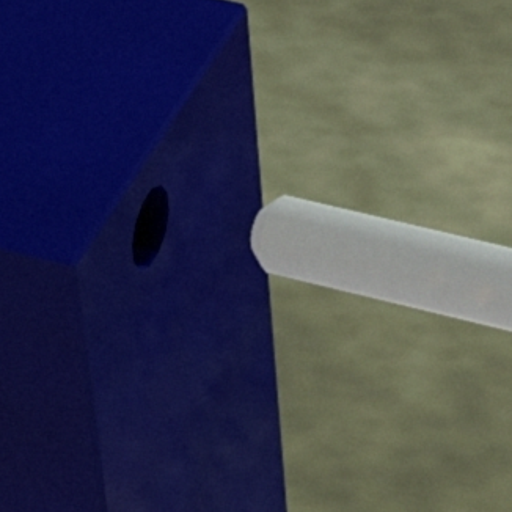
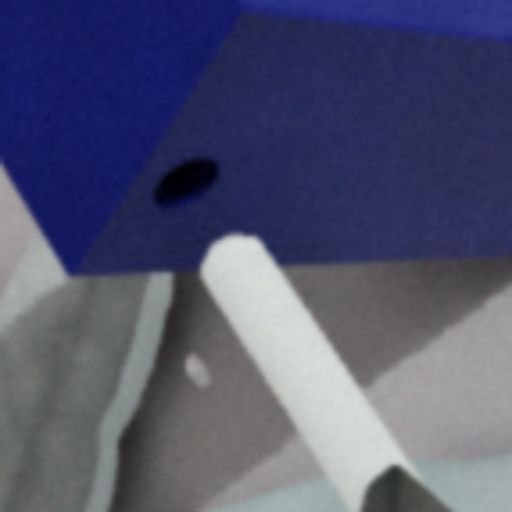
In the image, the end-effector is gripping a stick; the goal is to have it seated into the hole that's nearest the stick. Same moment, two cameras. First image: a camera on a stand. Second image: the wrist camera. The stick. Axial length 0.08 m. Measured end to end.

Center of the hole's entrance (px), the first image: (150, 227)
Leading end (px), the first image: (259, 230)
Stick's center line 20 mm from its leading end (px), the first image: (470, 280)
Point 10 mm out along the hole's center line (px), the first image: (253, 253)
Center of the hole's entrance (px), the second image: (186, 184)
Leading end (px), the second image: (224, 248)
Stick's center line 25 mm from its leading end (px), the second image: (350, 442)
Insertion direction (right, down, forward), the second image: [-0.52, -0.71, 0.47]
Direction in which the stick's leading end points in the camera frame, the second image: [-0.51, -0.72, 0.47]
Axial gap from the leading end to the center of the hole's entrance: 10.3 mm
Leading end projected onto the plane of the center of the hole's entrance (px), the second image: (176, 177)
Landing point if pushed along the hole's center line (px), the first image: (153, 204)

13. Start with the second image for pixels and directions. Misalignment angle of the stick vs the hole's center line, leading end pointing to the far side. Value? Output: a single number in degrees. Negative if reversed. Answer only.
0

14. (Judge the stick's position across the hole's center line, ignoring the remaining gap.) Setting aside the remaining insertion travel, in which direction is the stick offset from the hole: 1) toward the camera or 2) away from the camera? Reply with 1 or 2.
1

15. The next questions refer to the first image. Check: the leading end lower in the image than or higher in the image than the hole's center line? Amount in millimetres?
Higher, 2.1 mm

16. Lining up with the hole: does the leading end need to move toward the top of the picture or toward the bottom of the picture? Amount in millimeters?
Down, 2.1 mm

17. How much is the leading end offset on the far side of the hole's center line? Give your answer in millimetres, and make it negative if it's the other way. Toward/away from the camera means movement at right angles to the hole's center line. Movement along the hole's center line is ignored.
-0.7

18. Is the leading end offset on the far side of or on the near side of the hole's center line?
Near side

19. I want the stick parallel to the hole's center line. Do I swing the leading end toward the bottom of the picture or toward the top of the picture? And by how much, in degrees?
0°

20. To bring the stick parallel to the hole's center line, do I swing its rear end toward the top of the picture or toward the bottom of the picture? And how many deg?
0°
